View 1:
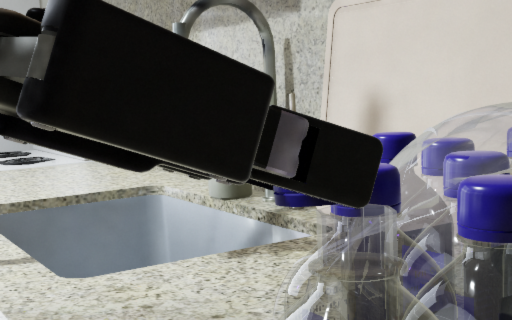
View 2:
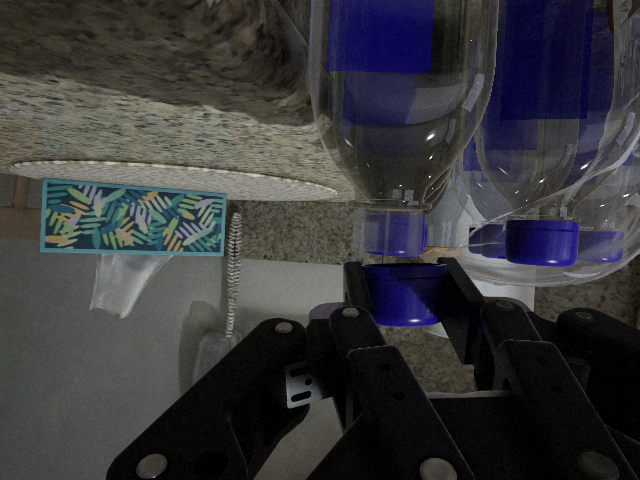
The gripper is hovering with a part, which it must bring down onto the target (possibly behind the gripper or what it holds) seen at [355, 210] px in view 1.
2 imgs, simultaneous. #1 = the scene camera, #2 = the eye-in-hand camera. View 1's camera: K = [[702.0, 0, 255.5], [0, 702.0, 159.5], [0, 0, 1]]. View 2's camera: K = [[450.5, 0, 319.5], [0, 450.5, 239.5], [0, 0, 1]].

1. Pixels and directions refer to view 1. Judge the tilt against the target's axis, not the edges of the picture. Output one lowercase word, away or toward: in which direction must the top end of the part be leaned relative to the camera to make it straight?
toward

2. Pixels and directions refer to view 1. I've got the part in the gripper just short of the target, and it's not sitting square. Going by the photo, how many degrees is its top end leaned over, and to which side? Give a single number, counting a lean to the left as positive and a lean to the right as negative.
3°

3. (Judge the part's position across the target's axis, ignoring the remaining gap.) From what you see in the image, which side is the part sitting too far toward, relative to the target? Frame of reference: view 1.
The left
